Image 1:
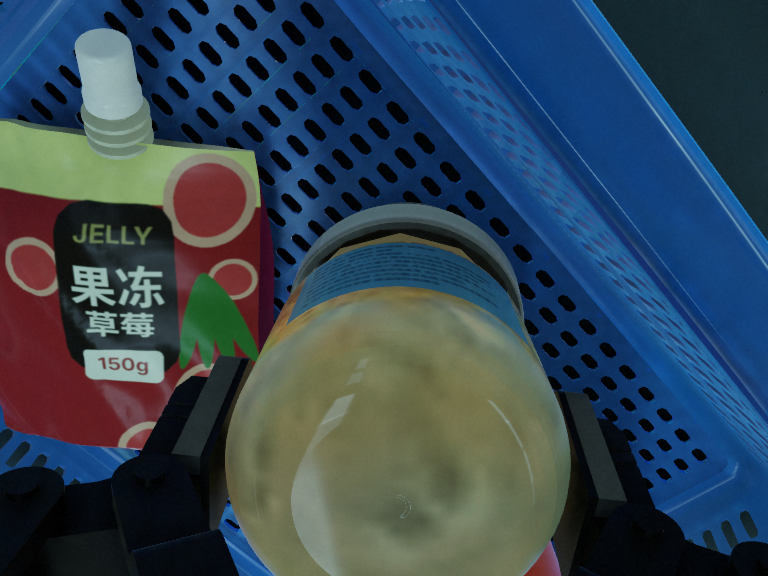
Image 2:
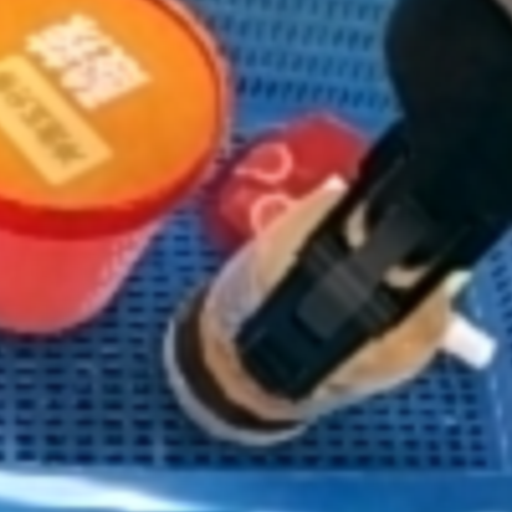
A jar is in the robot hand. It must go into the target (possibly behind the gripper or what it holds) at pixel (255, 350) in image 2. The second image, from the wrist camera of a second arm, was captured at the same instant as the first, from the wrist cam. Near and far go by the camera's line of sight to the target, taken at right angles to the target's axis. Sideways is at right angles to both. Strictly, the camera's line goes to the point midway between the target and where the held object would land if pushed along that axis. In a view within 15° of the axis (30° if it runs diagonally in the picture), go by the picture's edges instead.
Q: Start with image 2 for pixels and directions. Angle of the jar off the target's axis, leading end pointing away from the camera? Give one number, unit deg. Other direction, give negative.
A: +2
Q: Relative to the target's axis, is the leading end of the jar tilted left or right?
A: left
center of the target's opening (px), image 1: [404, 328]
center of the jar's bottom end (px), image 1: [400, 345]
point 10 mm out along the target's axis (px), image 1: [403, 347]
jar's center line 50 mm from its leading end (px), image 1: [397, 433]
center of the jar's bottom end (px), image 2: [274, 339]
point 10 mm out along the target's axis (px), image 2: [263, 339]
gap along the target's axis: 14.0 mm
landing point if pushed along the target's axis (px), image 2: [263, 354]
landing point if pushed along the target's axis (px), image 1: [401, 318]
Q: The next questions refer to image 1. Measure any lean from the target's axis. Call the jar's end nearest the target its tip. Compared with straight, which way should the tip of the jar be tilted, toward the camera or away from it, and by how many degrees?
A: Toward the camera, 11°
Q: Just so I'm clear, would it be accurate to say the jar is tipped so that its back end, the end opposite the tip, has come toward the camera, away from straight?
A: Yes
